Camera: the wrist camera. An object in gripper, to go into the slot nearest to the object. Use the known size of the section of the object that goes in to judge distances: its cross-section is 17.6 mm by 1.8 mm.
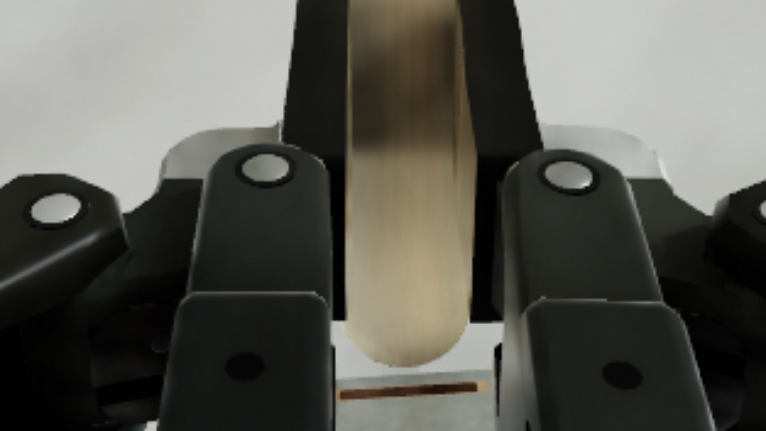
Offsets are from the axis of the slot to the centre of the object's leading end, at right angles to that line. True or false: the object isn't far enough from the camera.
False
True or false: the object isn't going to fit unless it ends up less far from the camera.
True
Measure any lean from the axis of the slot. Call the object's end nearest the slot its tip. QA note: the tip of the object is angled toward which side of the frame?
Left
